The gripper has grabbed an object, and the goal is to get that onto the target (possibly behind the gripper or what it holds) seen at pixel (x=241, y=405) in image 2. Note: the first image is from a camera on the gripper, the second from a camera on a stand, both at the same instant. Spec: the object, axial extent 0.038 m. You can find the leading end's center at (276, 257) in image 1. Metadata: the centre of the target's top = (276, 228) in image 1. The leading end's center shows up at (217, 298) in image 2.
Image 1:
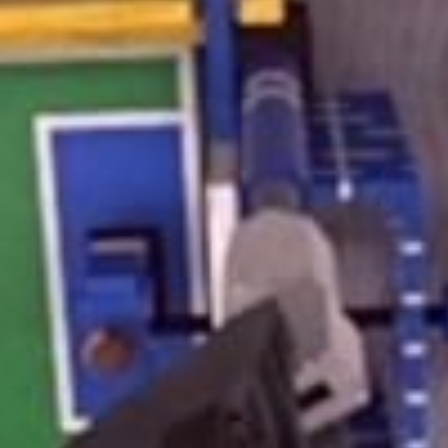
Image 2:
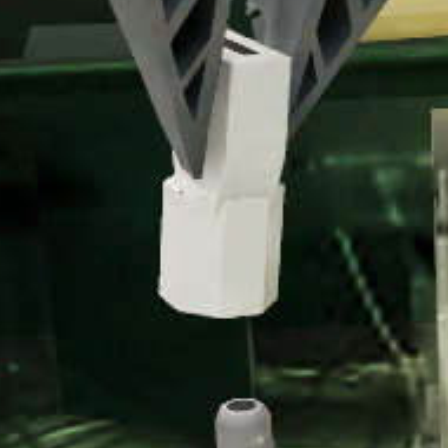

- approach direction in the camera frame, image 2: [0.12, 0.94, 0.32]
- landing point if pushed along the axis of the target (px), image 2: (226, 406)
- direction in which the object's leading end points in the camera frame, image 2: [-0.01, 0.94, 0.34]
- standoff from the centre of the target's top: 17.3 mm
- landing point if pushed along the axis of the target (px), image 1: (275, 215)

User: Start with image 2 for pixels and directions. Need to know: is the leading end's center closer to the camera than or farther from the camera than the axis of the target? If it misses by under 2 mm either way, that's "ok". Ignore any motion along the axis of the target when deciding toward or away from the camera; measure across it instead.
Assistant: ok

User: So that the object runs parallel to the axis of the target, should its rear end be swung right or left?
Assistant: left

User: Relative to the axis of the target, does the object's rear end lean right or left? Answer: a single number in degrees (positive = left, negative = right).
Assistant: -7
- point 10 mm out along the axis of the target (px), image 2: (236, 344)
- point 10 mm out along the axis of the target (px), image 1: (277, 252)
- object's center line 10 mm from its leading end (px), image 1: (278, 293)

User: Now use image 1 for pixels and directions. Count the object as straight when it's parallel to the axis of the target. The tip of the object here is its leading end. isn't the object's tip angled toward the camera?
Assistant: yes

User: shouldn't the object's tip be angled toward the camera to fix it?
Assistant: no
